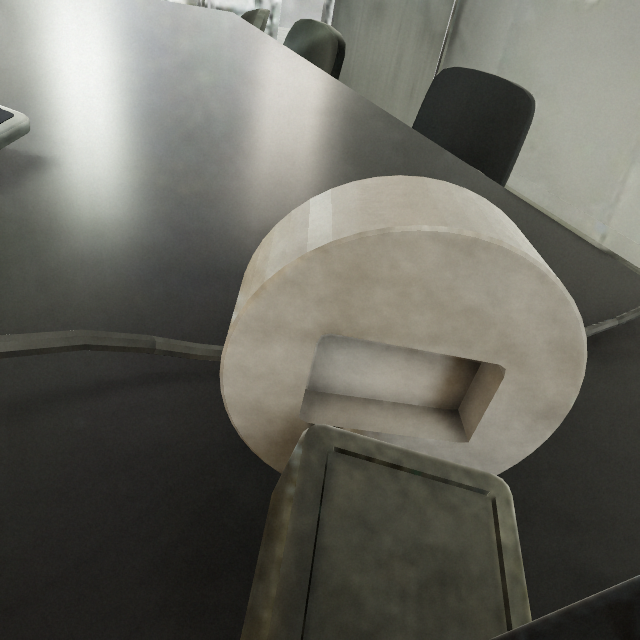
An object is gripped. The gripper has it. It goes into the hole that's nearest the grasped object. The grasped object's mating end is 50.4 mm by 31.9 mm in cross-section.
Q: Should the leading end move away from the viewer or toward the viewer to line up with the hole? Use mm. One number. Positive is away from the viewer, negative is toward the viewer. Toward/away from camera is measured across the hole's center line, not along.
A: -6
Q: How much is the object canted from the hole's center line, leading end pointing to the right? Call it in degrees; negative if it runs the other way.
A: +8
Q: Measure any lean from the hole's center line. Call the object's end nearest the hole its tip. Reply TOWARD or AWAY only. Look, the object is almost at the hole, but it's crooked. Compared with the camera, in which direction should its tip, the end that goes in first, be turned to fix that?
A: AWAY
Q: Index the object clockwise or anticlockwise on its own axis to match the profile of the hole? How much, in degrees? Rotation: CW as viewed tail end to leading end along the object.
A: Anticlockwise, 6°
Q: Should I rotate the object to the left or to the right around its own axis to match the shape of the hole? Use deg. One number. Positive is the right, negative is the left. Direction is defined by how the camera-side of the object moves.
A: -6
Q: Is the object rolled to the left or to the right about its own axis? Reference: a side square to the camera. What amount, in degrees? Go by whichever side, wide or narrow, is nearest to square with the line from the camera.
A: Right, 21°
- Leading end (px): [387, 475]
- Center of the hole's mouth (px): [399, 393]
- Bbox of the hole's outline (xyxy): [297, 331, 512, 445]
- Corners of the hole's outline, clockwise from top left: [319, 331], [512, 362], [466, 445], [297, 421]
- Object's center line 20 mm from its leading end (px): [385, 560]
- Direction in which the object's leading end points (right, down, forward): [0.13, -0.68, 0.72]
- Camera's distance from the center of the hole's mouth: 13.5 cm
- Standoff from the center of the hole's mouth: 22 mm
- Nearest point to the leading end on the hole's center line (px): [411, 457]
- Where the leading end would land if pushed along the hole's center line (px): [379, 411]
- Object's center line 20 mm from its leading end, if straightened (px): [397, 554]
